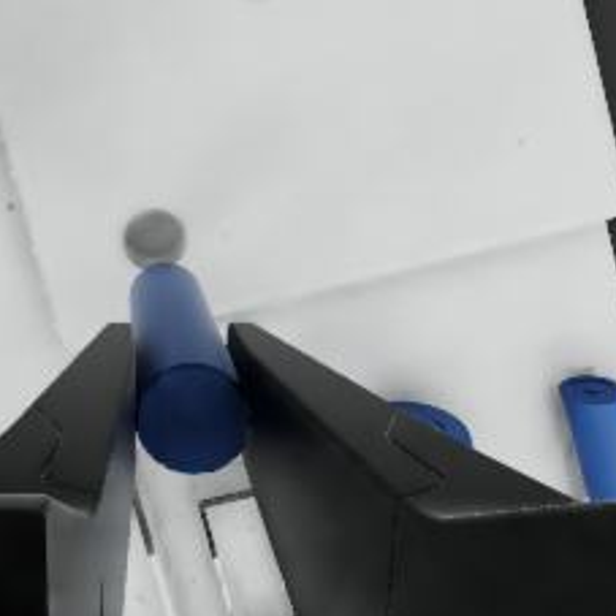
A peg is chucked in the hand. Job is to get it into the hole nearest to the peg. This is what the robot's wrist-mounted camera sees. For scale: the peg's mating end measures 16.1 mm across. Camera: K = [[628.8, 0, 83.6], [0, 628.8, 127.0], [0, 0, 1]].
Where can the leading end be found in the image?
(165, 298)
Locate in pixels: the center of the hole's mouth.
(154, 240)
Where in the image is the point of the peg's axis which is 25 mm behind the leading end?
(176, 345)
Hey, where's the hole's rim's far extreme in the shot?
(161, 271)
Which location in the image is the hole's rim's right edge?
(186, 234)
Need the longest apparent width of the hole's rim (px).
64
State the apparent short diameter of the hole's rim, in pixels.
62
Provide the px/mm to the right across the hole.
3.8
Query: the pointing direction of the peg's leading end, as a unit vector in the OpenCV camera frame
[0.05, -0.06, 1.00]
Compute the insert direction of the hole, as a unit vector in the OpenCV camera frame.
[0.06, -0.07, 1.00]
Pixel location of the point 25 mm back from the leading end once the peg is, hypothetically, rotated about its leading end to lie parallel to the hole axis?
(176, 346)
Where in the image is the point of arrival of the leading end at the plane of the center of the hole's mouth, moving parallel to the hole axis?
(157, 258)
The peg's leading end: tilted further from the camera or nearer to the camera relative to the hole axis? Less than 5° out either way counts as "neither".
neither
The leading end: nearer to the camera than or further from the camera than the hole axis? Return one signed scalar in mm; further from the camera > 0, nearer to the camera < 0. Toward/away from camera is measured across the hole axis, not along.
4.9
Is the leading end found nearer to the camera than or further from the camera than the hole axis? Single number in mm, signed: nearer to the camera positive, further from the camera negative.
-4.9
